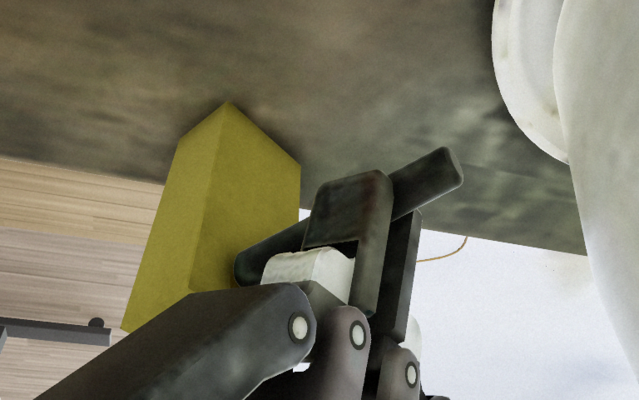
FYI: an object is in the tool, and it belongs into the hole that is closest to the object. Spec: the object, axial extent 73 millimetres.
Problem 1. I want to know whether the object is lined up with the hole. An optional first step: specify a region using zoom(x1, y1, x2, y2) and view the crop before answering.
zoom(210, 200, 330, 320)
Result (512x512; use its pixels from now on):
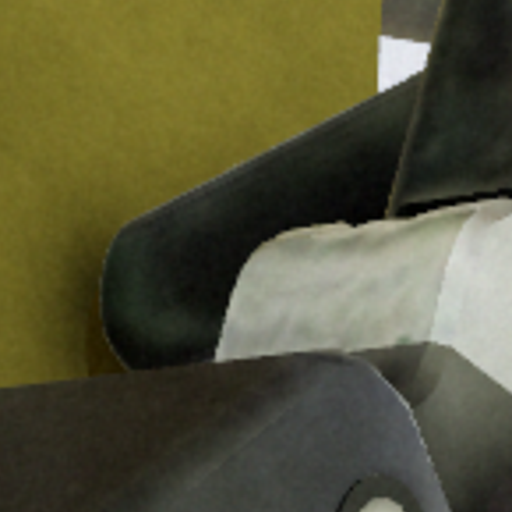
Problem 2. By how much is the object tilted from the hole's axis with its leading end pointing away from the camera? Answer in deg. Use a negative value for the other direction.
0
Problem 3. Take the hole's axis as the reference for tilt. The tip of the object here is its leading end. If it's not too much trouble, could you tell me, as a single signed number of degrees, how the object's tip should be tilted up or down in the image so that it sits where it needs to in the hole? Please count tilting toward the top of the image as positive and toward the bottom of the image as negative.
-3°
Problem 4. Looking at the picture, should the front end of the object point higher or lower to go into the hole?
lower
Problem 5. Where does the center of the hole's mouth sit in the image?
(153, 366)
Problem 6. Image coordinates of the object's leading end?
(136, 310)
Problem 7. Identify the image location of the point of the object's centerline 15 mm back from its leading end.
(295, 229)
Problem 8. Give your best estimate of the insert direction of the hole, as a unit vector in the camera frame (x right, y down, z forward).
[-0.77, 0.47, 0.44]
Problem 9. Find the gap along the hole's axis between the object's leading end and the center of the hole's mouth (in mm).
1.1
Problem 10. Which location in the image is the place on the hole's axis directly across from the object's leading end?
(163, 360)
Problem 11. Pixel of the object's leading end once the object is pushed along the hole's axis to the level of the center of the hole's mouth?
(125, 317)
